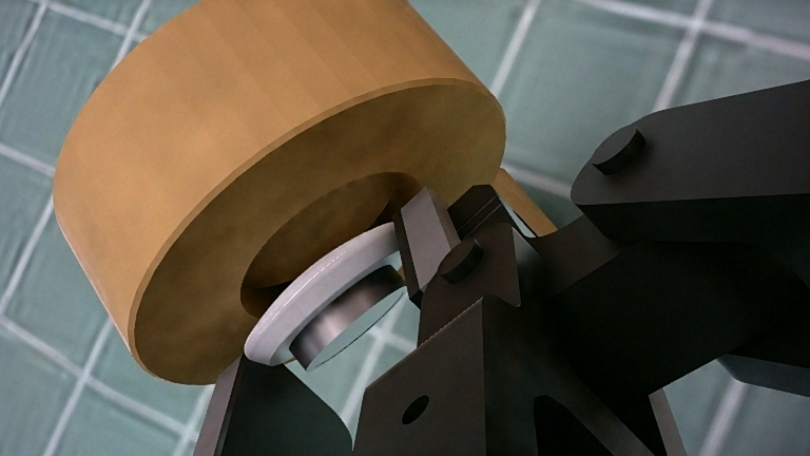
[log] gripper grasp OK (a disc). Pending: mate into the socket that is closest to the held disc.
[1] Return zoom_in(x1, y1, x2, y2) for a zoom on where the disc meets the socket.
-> zoom_in(80, 36, 500, 456)
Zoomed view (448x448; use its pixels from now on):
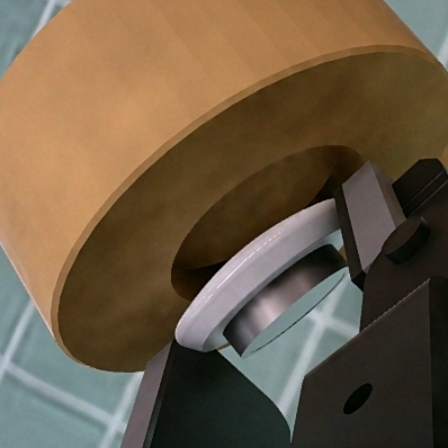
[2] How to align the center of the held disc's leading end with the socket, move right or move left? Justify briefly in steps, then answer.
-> Leading end at (247, 252), socket at (272, 227)
Gap along the axis ≈ 1.3 mm
Pushed straight in, it lands at (242, 245)
Its miss has a component of 34.6 px left
Scale that way ≈ 7.27 px/mm
Offset = 34.6 / 7.27 = 4.8 mm
So: right
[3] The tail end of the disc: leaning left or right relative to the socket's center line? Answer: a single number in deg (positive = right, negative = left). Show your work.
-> Leading end at (247, 252)
10 mm back along its center line: (293, 308)
If it were straight, that would be at (286, 308)
The difference has a component of 5.1 px right
At about 7.5 px/mm, that's 5.1 / 7.5 = 0.7 mm
Its tail end leans asin(0.7 / 10) = 4° that way, so its leading end points left
So: 4
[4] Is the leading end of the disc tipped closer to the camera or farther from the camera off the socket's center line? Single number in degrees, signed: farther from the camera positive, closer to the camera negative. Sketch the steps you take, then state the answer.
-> If it were straight, the disc would be seen about 65° from end-on
It's seen about 78° from end-on
Its tail end leans 78 - 65 = 13° farther from the camera, so its leading end points closer to the camera
So: -13
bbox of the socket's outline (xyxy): [171, 145, 365, 302]
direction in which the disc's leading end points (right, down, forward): [-0.64, -0.75, 0.17]
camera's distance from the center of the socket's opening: 13.5 cm
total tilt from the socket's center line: 14 degrees
